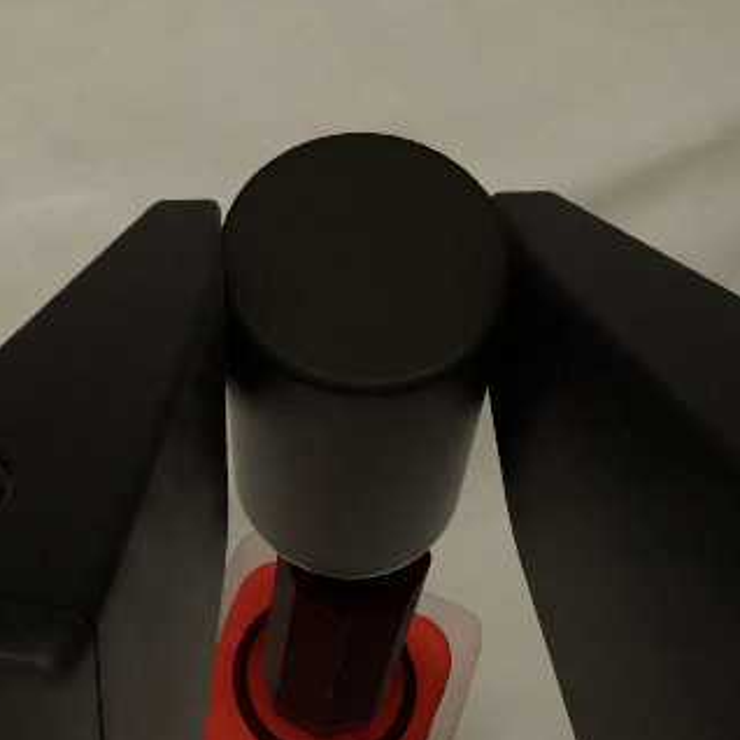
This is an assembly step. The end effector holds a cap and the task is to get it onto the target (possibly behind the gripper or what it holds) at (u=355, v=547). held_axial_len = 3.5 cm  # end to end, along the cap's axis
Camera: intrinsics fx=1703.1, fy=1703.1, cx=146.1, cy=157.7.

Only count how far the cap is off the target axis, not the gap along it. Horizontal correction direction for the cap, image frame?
right
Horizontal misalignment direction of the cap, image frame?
left
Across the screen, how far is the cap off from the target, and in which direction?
2.0 mm to the left
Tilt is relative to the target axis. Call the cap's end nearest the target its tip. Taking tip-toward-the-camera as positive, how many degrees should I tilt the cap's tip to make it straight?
7 degrees
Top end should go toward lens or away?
away
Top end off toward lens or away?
toward
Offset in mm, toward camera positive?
3.0 mm
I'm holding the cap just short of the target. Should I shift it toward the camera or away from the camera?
I should shift it away from the camera.
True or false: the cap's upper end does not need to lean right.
false
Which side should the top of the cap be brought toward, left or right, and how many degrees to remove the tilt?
Right, 2°
